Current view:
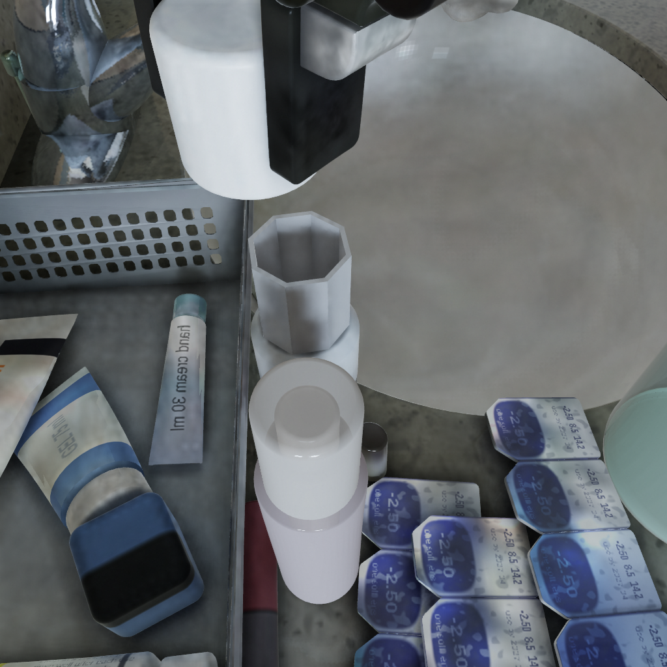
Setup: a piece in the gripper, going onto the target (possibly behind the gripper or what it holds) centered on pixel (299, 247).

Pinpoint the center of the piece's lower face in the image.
(254, 154)

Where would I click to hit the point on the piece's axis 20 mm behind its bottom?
(244, 78)

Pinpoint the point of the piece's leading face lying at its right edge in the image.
(324, 149)

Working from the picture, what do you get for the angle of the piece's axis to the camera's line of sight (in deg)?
51

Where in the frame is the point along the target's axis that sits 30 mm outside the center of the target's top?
(292, 156)

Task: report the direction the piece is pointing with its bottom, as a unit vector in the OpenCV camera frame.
[0.00, 0.56, 0.83]

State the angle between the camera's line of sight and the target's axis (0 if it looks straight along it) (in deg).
44

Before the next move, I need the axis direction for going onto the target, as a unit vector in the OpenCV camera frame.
[0.00, 0.58, 0.82]

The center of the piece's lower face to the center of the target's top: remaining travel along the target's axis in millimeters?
26.1 mm

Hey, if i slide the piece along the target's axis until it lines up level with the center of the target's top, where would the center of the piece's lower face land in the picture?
(265, 232)

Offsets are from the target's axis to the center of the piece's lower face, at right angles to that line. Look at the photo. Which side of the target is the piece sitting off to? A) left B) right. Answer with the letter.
A

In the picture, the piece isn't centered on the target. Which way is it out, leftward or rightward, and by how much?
Leftward, 8.9 mm

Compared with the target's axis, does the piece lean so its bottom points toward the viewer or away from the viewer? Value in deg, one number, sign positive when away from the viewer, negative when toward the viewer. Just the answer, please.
1

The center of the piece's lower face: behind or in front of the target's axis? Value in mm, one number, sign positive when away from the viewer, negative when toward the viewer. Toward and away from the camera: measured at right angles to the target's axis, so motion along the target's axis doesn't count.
6.8

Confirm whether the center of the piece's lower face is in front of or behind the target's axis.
behind
